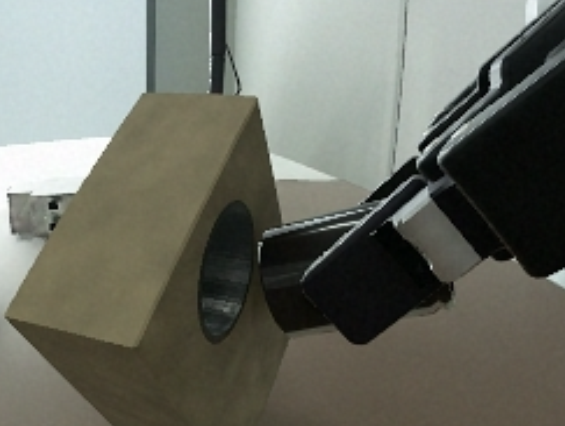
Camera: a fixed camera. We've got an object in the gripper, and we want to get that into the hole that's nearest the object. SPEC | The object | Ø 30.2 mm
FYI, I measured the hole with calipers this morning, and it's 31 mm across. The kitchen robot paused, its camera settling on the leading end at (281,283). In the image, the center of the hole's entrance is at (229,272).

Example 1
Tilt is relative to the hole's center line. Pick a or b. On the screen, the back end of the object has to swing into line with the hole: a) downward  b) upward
a
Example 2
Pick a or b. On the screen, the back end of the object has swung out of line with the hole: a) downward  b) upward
b
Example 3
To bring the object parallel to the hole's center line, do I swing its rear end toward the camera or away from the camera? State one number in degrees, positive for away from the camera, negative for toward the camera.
7
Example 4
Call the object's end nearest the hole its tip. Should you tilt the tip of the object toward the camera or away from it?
toward
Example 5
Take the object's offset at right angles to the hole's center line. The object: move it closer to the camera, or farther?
Closer
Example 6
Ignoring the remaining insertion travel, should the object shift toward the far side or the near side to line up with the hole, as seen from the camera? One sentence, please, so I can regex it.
It should shift toward the near side.
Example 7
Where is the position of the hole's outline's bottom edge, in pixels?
(217,335)
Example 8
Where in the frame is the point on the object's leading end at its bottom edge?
(291,339)
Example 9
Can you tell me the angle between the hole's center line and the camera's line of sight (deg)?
70°
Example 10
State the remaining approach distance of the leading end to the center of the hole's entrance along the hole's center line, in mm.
9 mm
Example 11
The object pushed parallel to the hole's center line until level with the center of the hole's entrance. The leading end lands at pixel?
(251,277)
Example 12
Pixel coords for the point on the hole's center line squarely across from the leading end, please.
(262,278)
